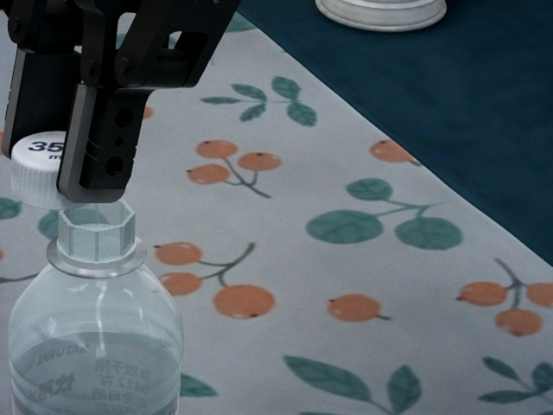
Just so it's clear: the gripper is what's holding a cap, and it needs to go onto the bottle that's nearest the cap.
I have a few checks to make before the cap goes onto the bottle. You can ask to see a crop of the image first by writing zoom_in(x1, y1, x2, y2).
zoom_in(0, 70, 230, 300)
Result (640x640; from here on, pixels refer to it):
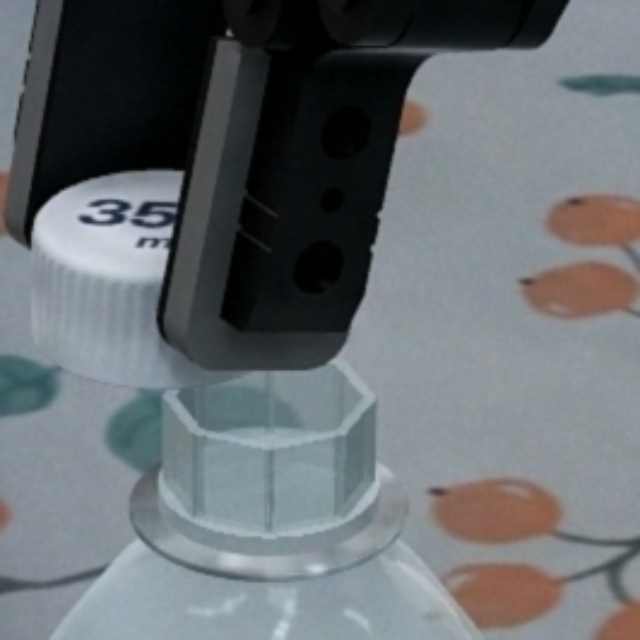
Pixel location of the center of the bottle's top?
(269, 396)
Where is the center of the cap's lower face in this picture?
(160, 332)
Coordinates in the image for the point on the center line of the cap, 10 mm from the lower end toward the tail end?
(160, 255)
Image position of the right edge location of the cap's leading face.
(288, 333)
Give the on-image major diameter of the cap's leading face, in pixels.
255
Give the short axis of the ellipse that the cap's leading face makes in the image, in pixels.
113
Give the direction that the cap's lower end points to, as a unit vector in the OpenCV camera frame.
[-0.04, 0.89, 0.45]
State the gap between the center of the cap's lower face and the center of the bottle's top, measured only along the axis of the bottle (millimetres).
3.0
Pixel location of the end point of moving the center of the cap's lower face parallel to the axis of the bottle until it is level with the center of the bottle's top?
(160, 355)
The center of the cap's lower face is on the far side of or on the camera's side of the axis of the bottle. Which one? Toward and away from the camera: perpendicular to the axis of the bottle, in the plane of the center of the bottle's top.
far side
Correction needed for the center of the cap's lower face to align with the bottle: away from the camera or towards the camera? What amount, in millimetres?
9.7 mm towards
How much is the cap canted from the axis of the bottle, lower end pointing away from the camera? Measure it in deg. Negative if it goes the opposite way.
-2
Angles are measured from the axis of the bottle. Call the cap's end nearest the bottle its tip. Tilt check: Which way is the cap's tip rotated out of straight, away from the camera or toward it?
The tip is rotated 2° toward the camera.
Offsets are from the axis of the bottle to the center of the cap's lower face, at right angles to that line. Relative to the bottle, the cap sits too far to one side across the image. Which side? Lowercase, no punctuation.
left
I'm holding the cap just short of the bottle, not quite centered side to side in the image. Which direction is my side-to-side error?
Leftward.
